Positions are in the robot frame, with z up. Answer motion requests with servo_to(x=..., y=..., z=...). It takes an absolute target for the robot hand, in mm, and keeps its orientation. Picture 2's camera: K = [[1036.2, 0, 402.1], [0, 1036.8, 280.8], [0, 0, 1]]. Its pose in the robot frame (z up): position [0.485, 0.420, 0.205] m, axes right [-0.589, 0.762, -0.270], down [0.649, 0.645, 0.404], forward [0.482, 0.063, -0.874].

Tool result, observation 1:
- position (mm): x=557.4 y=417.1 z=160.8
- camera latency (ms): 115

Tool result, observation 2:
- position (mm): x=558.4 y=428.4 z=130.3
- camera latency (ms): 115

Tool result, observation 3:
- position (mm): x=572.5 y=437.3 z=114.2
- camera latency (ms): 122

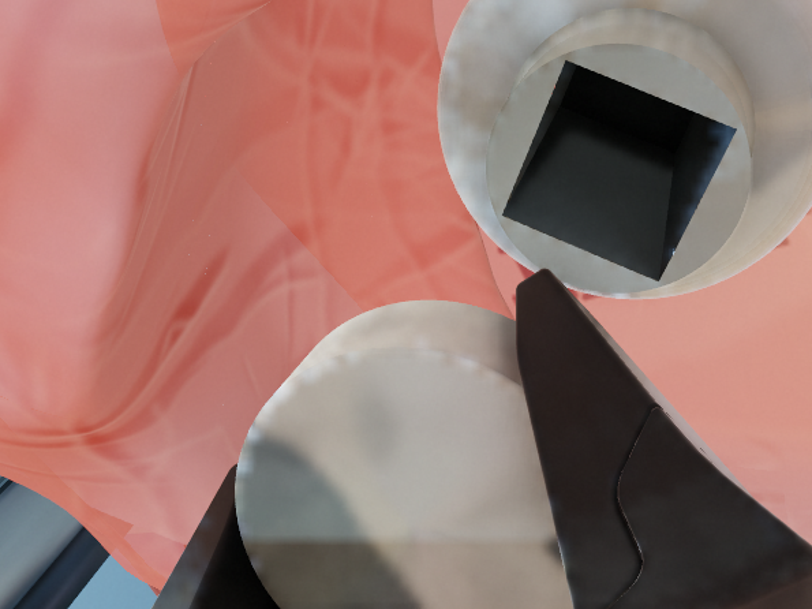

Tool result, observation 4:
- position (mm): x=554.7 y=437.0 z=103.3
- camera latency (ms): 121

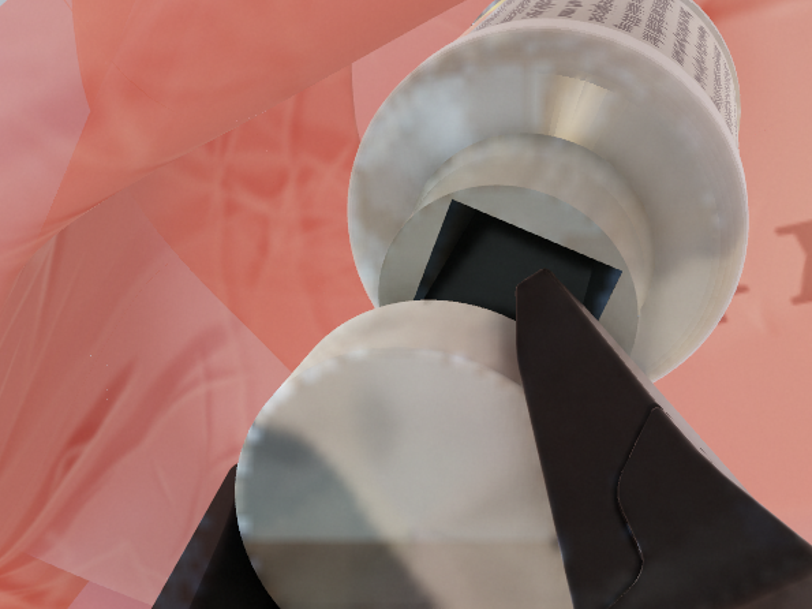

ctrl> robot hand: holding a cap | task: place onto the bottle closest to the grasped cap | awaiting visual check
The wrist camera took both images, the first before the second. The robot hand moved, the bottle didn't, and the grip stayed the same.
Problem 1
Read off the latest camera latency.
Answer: 121 ms
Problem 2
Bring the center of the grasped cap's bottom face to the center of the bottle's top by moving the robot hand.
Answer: servo_to(x=540.6, y=431.7, z=91.5)
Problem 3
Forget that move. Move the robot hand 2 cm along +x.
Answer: servo_to(x=574.7, y=437.0, z=103.3)
